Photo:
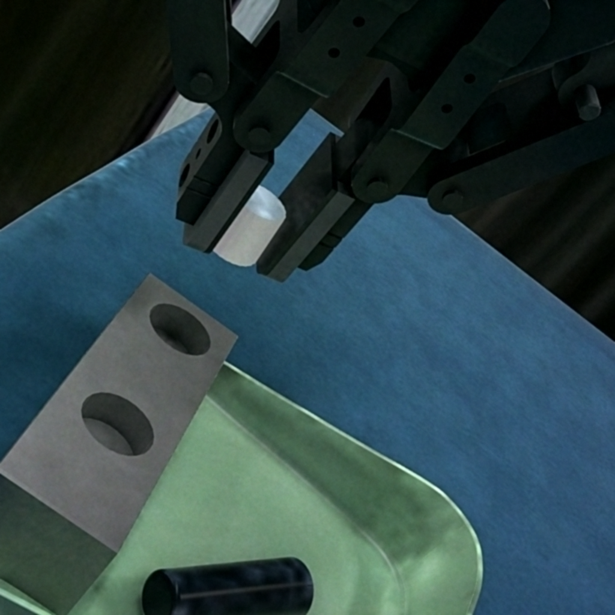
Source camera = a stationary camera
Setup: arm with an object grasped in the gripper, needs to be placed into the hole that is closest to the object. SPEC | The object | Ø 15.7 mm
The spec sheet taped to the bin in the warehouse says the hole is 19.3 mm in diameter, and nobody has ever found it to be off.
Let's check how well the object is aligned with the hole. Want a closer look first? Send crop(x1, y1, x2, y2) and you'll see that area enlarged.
crop(40, 170, 290, 420)
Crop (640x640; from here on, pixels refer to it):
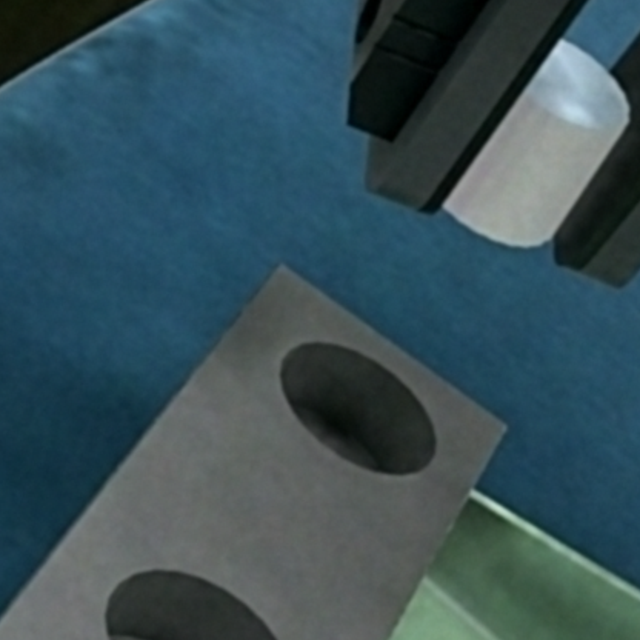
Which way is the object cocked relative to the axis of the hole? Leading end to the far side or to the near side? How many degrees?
Far side, 1°
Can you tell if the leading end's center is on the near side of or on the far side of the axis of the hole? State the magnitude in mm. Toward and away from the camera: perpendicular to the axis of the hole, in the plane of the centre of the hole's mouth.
Far side, 2.0 mm
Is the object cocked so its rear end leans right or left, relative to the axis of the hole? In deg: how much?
Left, 3°
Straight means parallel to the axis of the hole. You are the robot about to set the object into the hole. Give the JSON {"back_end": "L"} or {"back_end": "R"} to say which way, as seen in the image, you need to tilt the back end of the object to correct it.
{"back_end": "R"}
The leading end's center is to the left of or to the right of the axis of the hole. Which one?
Left
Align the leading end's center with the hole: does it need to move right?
Yes
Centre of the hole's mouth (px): (359, 407)
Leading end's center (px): (487, 195)
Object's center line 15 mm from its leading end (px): (558, 87)
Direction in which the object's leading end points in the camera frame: [-0.51, 0.70, 0.50]
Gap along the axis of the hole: 29.1 mm
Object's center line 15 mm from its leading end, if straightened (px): (565, 90)
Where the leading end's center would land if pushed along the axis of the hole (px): (345, 385)
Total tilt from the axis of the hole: 3°
